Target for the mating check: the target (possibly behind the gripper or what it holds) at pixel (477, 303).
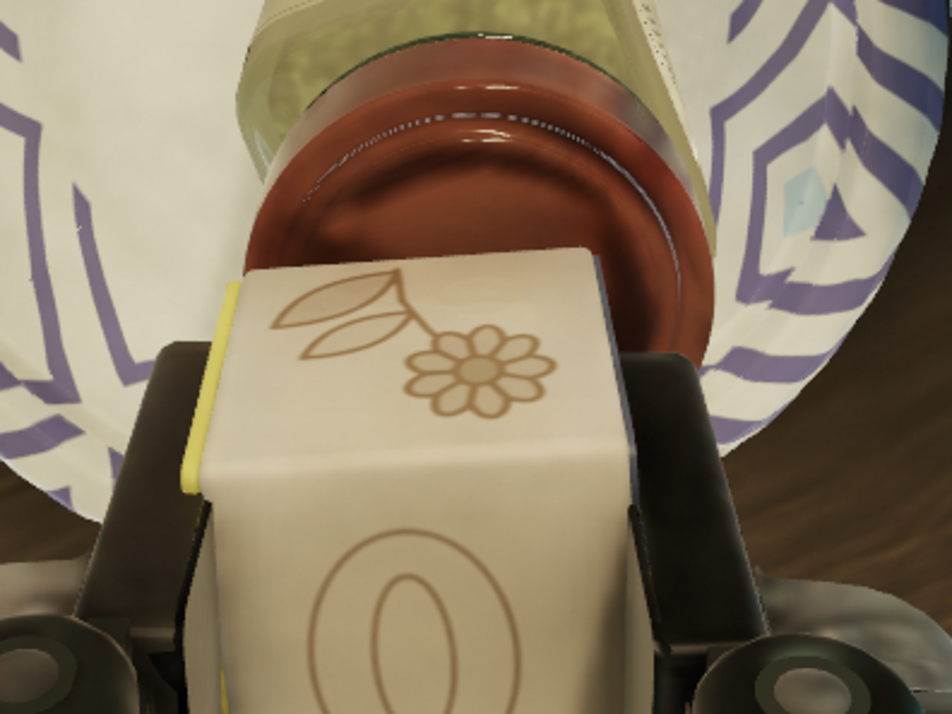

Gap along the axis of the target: 20.6 mm
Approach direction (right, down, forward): [0.04, -0.30, 0.95]
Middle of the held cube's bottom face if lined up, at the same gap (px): (479, 426)

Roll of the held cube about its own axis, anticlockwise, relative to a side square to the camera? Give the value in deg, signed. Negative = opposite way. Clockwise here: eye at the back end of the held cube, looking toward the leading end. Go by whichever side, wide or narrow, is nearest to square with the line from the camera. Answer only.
5.2

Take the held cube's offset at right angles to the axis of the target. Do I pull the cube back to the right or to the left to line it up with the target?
right

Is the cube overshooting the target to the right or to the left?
left

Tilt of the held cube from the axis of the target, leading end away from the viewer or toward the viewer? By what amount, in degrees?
2.1° away

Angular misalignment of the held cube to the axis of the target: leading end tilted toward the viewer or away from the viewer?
Away
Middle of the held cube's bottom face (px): (426, 423)
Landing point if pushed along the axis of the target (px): (430, 301)
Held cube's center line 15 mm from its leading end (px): (425, 528)
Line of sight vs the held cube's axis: 29.9°

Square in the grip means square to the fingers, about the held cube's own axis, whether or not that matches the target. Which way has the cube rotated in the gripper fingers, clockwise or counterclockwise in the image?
Counterclockwise

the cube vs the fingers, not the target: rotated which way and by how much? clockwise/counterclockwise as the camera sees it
counterclockwise, 5.1°
